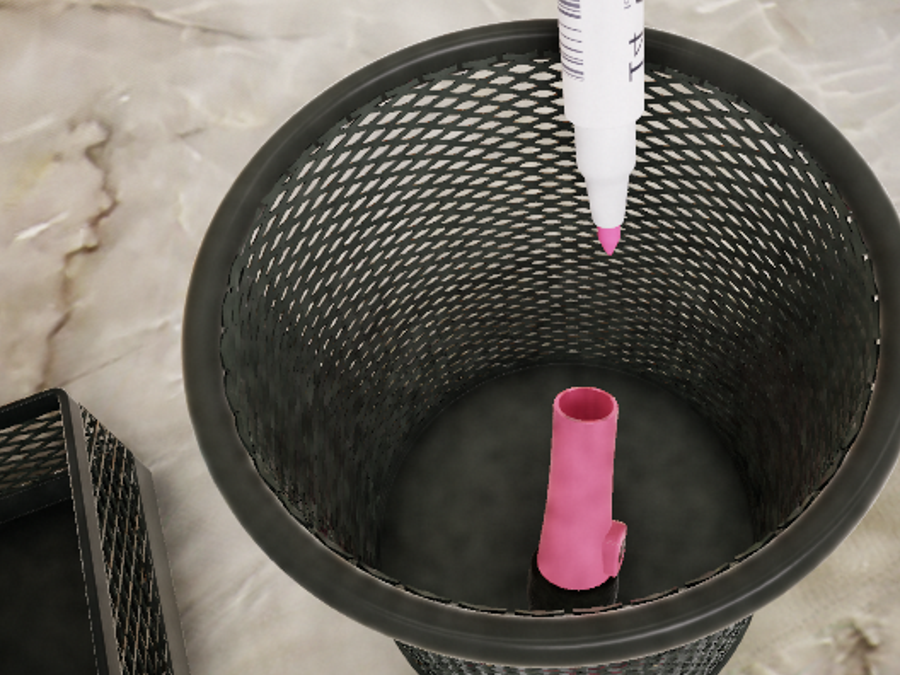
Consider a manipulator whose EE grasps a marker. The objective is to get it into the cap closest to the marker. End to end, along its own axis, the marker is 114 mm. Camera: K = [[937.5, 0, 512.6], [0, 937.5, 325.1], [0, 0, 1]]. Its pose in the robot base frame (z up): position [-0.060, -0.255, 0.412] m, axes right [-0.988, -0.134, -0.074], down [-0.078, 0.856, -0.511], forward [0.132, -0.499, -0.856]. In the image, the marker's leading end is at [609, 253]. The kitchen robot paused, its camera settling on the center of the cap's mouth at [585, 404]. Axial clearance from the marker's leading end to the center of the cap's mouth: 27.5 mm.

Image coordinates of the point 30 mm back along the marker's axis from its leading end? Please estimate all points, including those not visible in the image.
[602, 70]
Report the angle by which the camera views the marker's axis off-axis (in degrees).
54°
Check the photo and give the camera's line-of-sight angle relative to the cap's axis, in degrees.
55°
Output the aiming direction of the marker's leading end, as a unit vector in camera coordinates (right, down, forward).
[0.10, 0.76, 0.65]
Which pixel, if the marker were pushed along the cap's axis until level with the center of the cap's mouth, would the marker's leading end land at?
[598, 400]
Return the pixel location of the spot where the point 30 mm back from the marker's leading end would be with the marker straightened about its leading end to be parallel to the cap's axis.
[624, 55]
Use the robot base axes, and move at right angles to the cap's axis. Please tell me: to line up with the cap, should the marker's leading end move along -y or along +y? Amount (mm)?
+y, 1.3 mm
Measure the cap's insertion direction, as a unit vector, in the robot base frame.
[0.02, 0.49, -0.87]
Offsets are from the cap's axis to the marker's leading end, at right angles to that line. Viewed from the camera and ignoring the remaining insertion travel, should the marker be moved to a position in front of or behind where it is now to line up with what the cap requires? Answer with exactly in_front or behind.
in_front
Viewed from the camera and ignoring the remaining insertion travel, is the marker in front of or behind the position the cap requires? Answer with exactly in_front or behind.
behind
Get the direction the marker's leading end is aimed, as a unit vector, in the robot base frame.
[-0.07, 0.31, -0.95]
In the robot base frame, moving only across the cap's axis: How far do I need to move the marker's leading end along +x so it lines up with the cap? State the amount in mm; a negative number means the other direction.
2.0
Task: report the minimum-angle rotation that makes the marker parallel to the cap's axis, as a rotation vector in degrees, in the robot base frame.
[11, -4, -2]
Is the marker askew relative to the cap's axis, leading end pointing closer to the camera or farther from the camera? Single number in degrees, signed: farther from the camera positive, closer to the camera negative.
11
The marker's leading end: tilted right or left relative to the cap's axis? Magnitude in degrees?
right, 5°
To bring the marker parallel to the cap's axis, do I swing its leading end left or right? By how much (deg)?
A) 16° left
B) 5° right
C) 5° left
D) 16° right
C
